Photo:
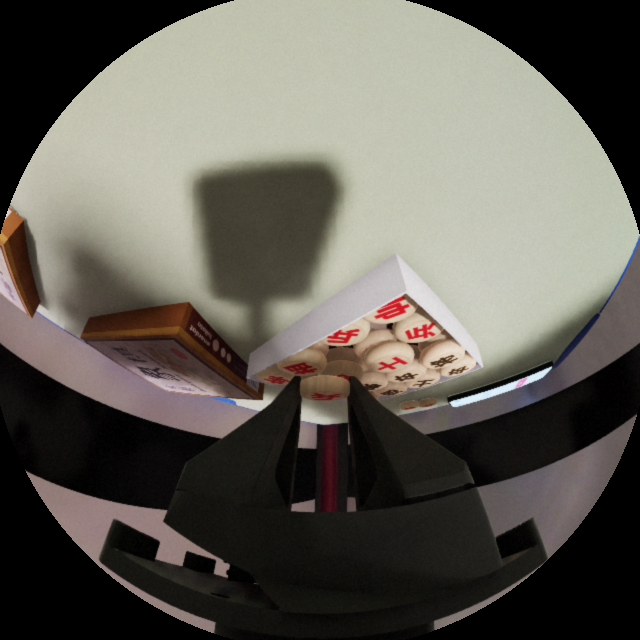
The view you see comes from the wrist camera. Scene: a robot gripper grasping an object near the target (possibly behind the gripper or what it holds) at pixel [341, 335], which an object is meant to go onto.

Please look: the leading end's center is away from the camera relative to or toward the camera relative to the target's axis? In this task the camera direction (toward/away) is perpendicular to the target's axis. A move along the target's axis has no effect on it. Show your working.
Leading end at [324, 381], target at [341, 335]
Gap along the axis ≈ 14.9 mm
Pushed straight on, it lands at [324, 355]
Its miss has a component of 19.0 px away from the camera
Scale that way ≈ 0.9 px/mm
Offset = 19.0 / 0.9 = 21.1 mm
Answer: away
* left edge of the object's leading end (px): [300, 381]
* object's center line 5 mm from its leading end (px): [324, 391]
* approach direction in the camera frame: [0.01, -0.84, 0.55]
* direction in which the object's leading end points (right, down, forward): [0.01, -0.85, 0.53]
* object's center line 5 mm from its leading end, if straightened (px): [324, 390]
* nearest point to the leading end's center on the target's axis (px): [342, 366]
